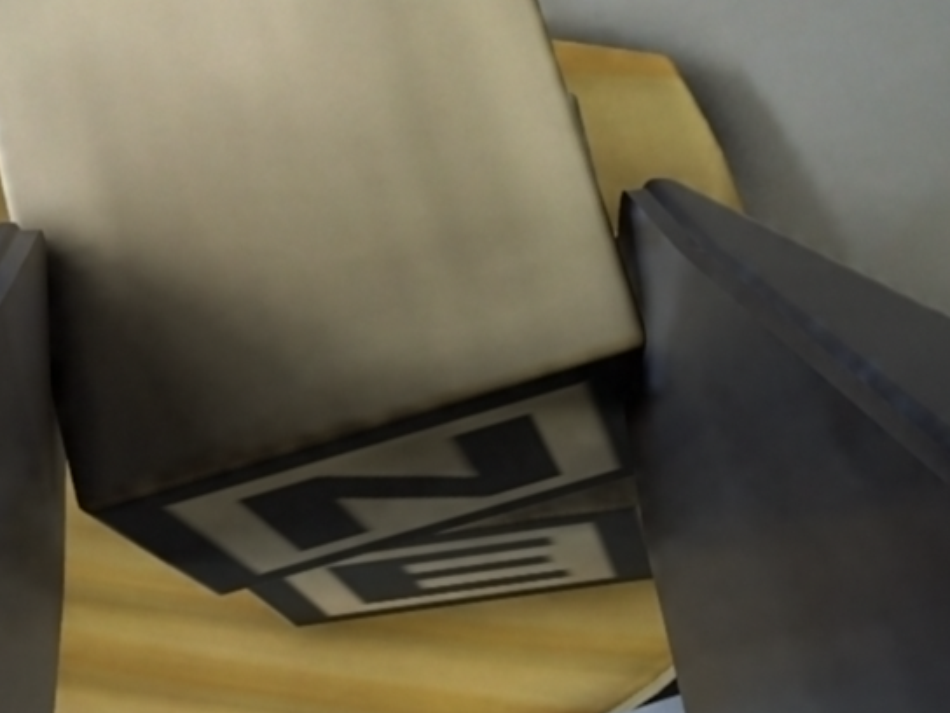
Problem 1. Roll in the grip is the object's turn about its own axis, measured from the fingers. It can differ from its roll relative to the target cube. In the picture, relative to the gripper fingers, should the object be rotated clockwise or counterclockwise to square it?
It should be rotated clockwise.
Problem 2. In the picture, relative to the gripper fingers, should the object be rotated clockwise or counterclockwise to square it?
It should be rotated clockwise.
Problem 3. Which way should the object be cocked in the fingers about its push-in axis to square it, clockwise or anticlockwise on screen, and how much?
clockwise, 11.2°
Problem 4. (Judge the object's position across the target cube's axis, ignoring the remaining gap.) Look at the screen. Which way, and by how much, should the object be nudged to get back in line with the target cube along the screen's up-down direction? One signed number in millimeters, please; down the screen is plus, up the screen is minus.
-2.5 mm
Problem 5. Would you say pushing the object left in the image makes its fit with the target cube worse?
No
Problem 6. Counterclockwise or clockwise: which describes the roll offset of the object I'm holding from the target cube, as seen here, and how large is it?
Counterclockwise, 8.4°.
